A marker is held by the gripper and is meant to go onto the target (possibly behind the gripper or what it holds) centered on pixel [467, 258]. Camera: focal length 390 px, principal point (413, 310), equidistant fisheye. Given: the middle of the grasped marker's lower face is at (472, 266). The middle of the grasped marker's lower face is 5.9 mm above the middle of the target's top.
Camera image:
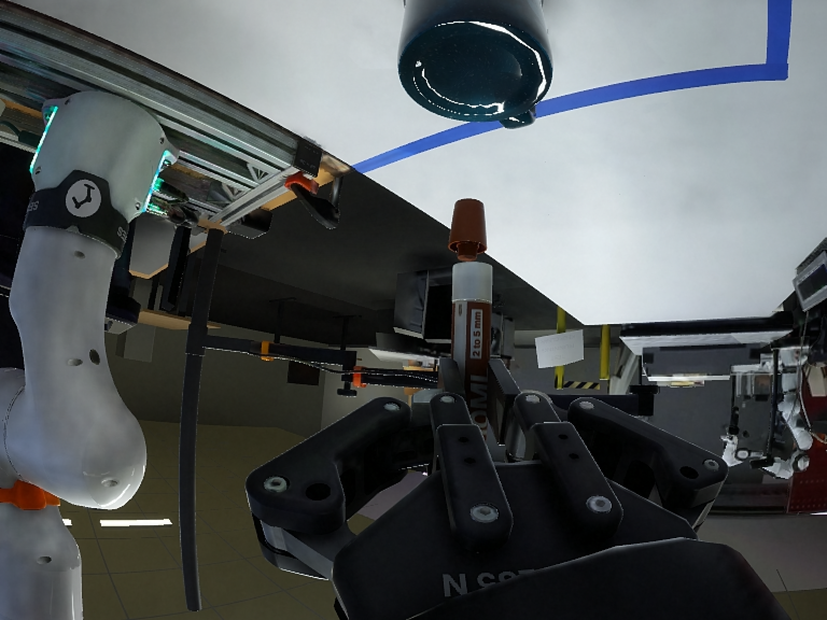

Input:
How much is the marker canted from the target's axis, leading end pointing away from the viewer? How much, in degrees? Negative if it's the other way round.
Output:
-4
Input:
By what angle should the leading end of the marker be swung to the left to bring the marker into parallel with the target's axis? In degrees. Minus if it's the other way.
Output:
-2
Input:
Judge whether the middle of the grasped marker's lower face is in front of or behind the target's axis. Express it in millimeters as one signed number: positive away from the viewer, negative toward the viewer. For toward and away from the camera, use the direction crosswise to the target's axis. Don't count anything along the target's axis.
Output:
-6
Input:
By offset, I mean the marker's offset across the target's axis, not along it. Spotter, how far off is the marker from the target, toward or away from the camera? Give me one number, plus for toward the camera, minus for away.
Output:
+6 mm
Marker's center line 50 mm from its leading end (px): (469, 378)
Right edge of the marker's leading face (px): (492, 266)
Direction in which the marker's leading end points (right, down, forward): [0.04, -0.99, 0.13]
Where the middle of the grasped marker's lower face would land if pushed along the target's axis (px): (473, 254)
